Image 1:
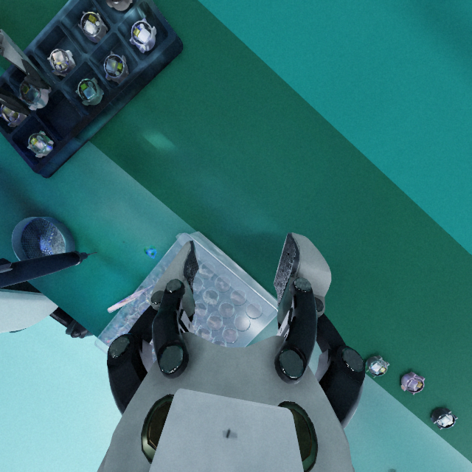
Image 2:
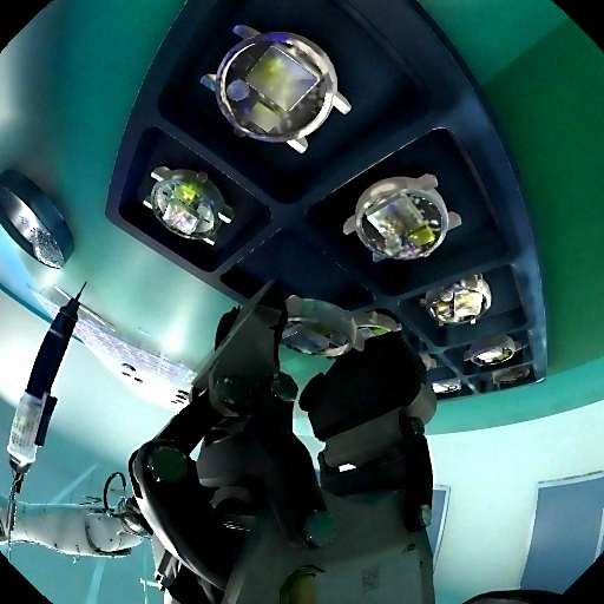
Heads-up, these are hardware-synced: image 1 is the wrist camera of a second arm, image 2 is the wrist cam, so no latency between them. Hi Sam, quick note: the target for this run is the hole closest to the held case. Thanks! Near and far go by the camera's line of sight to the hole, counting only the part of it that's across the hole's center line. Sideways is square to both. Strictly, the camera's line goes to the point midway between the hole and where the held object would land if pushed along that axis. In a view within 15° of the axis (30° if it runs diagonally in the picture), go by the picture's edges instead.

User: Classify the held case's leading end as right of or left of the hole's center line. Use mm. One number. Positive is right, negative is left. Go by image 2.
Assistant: 13

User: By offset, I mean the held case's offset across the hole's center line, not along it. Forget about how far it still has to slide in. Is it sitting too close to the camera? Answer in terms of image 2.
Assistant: Yes

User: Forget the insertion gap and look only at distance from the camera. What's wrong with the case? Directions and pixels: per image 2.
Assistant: Too close to the camera.

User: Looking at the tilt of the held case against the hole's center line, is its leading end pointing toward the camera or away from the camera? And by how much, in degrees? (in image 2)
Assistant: 0°
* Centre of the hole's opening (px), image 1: x=59, y=115
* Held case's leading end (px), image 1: x=38, y=96
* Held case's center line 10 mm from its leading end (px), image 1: x=29, y=91
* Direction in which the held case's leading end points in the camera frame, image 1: [0.05, -0.12, 0.99]
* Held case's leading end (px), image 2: x=315, y=320
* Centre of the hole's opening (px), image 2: x=294, y=289
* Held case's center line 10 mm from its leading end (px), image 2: x=311, y=340
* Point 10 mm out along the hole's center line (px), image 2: x=289, y=305
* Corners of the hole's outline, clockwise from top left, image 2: x=217, y=279, x=288, y=223, x=379, y=301, x=297, y=328
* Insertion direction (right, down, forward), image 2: [0.20, -0.83, 0.53]
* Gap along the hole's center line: 21 mm
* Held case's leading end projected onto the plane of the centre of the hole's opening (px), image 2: x=322, y=283
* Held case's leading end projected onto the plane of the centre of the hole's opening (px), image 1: x=54, y=106
